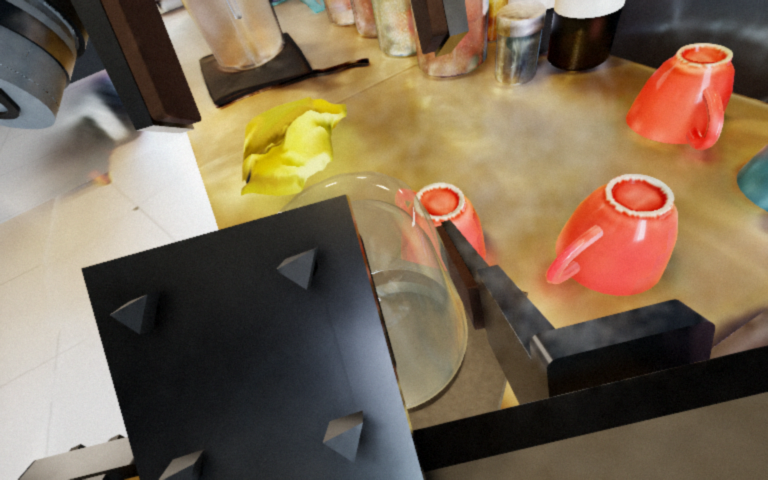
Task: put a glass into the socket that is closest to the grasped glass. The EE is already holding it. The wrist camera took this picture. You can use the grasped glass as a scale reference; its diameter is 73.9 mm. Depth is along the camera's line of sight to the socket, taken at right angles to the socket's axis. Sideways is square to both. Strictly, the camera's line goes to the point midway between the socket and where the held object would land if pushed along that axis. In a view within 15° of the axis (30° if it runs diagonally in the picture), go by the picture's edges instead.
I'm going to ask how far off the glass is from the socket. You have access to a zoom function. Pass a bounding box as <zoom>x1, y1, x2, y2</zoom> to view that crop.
<zoom>290, 200, 570, 480</zoom>
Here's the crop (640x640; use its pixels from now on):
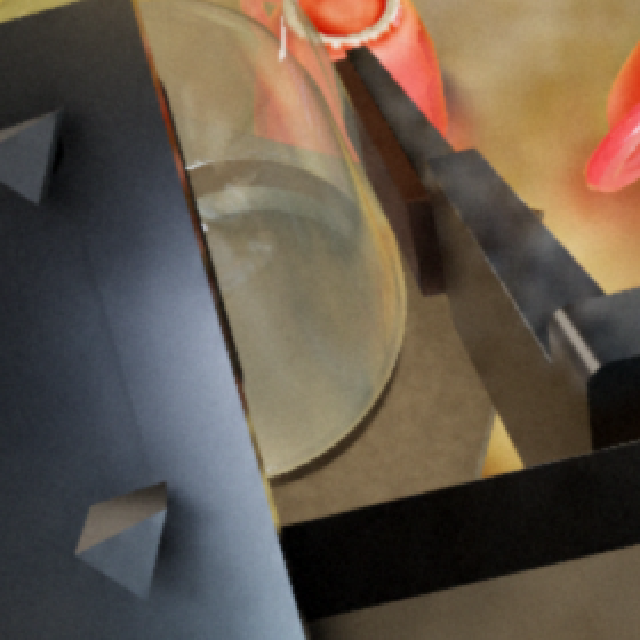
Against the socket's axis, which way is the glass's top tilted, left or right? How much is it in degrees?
left, 1°
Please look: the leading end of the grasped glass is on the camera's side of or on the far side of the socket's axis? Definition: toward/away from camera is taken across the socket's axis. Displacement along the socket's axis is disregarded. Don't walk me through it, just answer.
camera's side
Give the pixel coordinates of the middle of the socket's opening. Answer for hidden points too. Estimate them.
(242, 320)
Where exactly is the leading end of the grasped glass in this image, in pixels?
(229, 297)
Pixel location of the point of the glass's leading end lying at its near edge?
(303, 466)
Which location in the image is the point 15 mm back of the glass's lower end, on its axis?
(215, 267)
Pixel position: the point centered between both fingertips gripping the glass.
(169, 143)
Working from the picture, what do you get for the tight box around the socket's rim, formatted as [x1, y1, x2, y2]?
[93, 186, 401, 490]
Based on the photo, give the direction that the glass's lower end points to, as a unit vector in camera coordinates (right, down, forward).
[0.21, 0.61, 0.76]
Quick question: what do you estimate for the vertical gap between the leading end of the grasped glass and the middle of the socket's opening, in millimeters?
23.6 mm
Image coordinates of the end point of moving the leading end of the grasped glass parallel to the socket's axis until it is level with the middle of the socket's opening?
(247, 338)
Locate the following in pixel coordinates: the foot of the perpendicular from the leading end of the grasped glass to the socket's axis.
(224, 278)
